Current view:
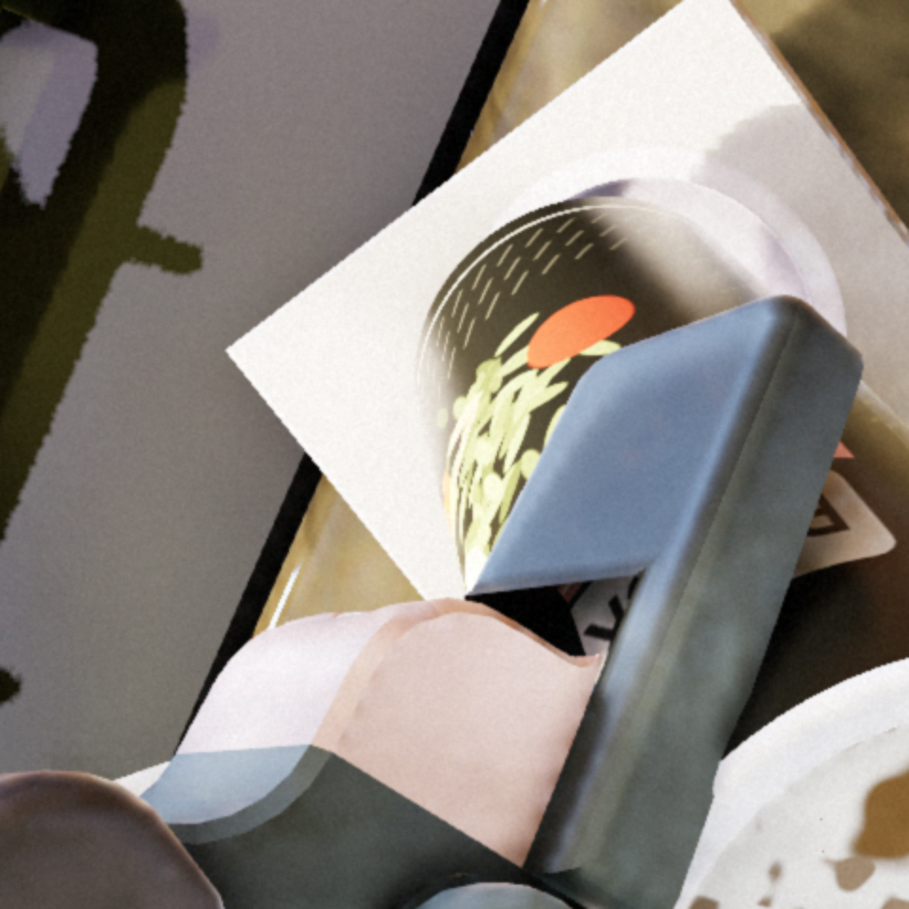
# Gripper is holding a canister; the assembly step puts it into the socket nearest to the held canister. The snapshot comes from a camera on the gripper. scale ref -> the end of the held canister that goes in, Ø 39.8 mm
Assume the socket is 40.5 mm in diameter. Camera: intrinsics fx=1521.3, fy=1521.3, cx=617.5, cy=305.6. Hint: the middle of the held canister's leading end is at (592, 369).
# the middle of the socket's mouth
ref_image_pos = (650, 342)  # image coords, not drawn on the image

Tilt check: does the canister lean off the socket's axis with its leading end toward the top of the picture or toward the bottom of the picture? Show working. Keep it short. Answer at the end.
Leading end at (592, 369)
50 mm back along its center line: (722, 592)
If it were straight, that would be at (526, 529)
The difference has a component of 69.5 px toward the bottom of the picture
At about 11.99 px/mm, that's 69.5 / 11.99 = 5.8 mm
Its tail end leans asin(5.8 / 50) = 7° that way, so its leading end points toward the top of the picture
=> Up

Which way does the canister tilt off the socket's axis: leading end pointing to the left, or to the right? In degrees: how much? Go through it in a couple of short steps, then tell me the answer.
Leading end at (592, 369)
50 mm back along its center line: (722, 592)
If it were straight, that would be at (526, 529)
The difference has a component of 193.4 px to the right
At about 12.68 px/mm, that's 193.4 / 12.68 = 15.3 mm
Its tail end leans asin(15.3 / 50) = 18° that way, so its leading end points to the left
=> 18° left

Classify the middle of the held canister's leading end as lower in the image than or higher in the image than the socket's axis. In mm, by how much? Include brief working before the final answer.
Leading end at (592, 369), socket at (650, 342)
Gap along the axis ≈ 19.1 mm
Pushed straight in, it lands at (609, 330)
Its miss has a component of 10.8 px toward the top of the picture
Scale that way ≈ 7.98 px/mm
Offset = 10.8 / 7.98 = 1.4 mm
=> 1.4 mm higher

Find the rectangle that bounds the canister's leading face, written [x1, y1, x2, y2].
[413, 195, 764, 532]

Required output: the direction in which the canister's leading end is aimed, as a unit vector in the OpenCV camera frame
[-0.22, -0.32, 0.92]
